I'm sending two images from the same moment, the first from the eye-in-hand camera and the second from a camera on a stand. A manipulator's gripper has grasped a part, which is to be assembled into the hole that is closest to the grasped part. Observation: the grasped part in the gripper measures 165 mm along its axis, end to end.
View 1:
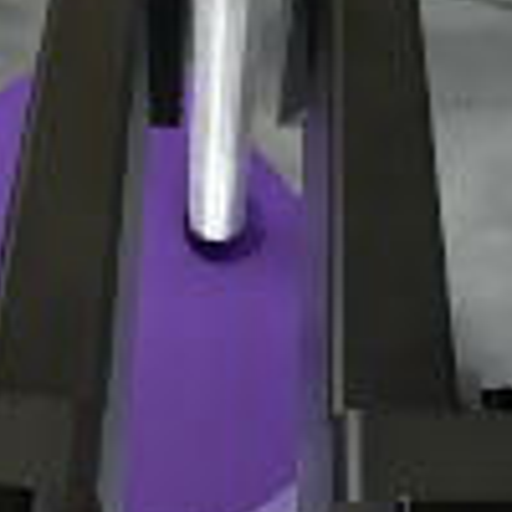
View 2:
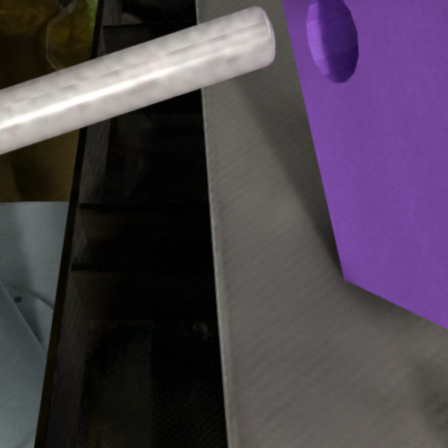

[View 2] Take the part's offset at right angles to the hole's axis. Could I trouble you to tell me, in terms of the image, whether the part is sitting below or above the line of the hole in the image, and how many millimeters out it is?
Above, 3.8 mm
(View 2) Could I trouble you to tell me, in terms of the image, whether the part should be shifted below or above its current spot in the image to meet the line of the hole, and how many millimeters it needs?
Below, 3.8 mm
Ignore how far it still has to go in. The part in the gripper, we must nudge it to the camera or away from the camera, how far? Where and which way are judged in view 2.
Away from the camera, 3.4 mm.
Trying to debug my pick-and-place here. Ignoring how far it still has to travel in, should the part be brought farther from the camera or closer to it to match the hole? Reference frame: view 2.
Farther
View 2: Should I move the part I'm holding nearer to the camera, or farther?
I should move it farther.
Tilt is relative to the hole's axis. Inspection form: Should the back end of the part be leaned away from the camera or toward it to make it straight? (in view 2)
The back end should be leaned 9° toward the camera.
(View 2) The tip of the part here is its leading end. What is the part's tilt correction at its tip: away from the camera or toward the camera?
The tip needs 9° away from the camera.
